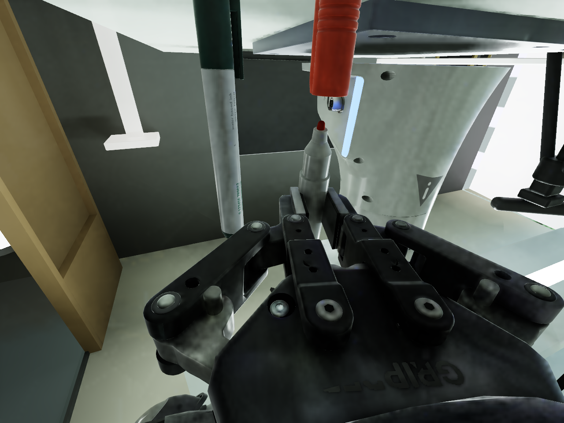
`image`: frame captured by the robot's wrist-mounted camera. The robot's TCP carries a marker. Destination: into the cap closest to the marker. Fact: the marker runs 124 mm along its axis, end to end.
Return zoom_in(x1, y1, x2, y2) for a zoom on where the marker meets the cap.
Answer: zoom_in(250, 70, 370, 190)
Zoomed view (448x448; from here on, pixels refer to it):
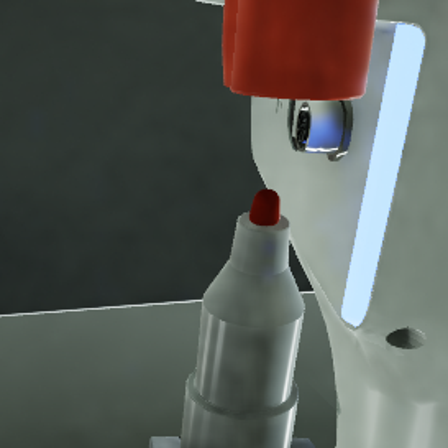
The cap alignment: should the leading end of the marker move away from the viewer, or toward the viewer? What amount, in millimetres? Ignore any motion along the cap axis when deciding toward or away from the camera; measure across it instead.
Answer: Away, 1.6 mm
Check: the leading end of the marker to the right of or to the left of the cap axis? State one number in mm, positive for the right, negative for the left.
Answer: -2.4
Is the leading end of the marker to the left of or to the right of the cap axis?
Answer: Left
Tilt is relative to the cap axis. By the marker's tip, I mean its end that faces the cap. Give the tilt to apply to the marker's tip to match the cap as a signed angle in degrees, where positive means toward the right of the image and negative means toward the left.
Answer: -2.5°
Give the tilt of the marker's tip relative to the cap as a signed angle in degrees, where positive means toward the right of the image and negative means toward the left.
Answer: +2.5°
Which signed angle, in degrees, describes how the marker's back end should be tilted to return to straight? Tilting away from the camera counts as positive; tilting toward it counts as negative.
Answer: -10.6°
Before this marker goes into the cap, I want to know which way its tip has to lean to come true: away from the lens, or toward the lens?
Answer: Away from the lens
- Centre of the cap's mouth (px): [296, 92]
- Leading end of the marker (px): [268, 190]
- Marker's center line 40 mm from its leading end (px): [235, 439]
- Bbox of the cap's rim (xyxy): [237, 86, 355, 98]
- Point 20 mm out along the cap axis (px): [280, 253]
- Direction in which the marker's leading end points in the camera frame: [0.02, -0.75, -0.66]
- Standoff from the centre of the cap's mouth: 11.6 mm
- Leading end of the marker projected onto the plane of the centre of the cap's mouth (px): [276, 92]
